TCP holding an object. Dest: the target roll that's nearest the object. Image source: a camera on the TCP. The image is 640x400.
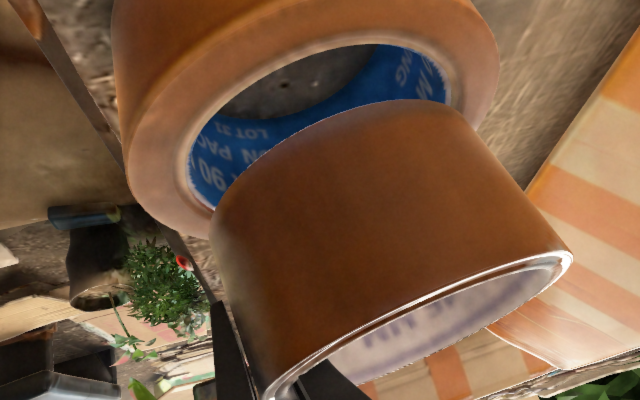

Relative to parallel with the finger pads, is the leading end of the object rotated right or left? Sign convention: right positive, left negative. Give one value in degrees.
4
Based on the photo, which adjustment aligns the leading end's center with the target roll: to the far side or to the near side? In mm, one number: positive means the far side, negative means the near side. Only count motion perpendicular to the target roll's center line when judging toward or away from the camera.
-19.6
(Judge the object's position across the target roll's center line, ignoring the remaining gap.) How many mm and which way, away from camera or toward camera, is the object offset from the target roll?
19.6 mm away from the camera.
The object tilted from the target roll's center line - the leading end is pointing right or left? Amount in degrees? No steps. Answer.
4° left
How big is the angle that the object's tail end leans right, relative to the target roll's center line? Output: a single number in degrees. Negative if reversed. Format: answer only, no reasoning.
4
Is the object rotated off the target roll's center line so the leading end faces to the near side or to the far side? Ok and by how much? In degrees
1° to the far side
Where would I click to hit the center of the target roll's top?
(324, 154)
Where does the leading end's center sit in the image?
(345, 202)
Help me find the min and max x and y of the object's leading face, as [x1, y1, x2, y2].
[208, 97, 470, 272]
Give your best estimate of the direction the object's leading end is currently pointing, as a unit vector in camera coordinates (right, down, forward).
[-0.36, -0.80, 0.48]
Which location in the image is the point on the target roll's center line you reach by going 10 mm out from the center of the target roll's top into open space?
(335, 183)
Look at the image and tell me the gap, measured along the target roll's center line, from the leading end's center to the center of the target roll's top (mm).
7.2
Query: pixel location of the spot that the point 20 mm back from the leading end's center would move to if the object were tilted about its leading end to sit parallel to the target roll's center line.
(367, 258)
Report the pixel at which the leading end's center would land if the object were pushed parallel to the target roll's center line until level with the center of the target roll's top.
(337, 184)
